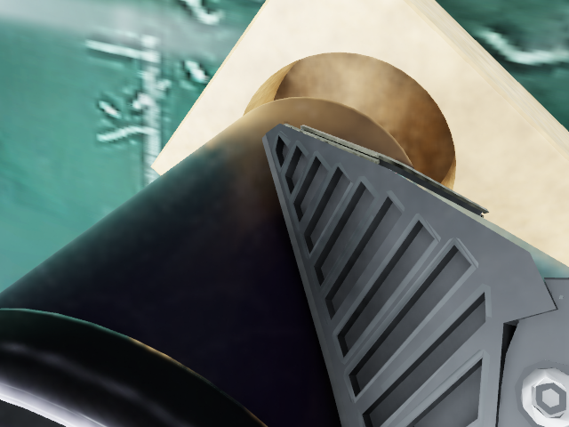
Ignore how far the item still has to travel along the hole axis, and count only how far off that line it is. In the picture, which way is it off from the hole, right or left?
left
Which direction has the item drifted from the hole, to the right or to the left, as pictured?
It has drifted to the left.
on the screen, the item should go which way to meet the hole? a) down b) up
b
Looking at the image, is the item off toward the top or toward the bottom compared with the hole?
It's off toward the bottom of the image.
